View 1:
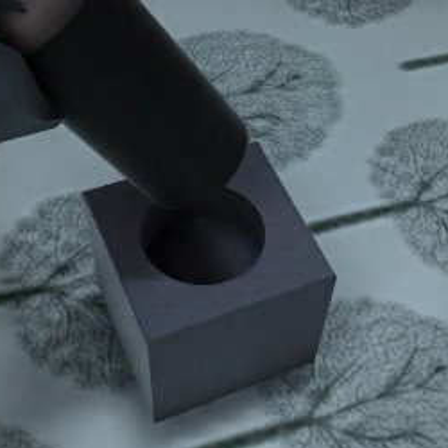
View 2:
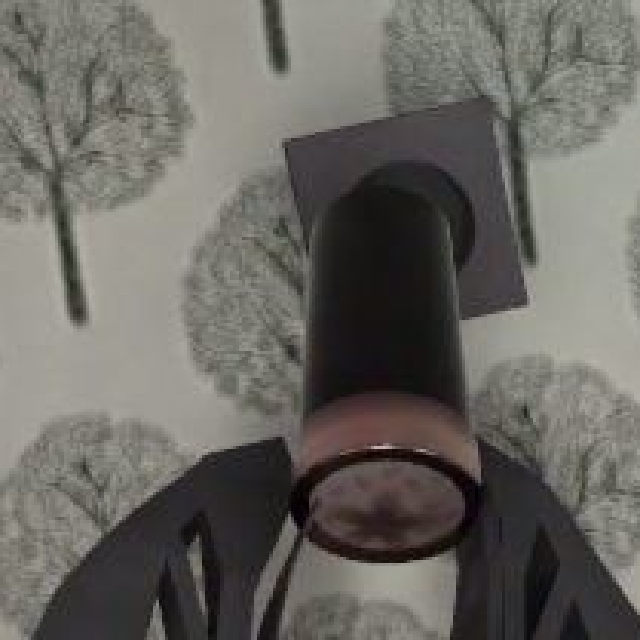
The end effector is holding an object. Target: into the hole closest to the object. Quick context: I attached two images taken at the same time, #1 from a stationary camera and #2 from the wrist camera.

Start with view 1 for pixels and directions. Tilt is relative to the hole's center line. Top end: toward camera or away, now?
toward
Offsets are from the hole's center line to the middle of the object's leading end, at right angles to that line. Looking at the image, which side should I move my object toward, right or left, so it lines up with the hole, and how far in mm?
Right, 1.5 mm
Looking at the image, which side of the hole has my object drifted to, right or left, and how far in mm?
Left, 1.5 mm
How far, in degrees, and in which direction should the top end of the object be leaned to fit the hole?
33° to the right
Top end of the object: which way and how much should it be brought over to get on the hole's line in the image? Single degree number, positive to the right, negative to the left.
33°
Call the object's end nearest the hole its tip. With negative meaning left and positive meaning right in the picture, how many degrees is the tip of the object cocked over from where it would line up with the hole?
33°
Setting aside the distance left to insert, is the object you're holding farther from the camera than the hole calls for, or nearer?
Farther
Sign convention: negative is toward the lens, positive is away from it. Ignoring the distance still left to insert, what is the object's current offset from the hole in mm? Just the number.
5.7
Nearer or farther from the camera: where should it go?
nearer
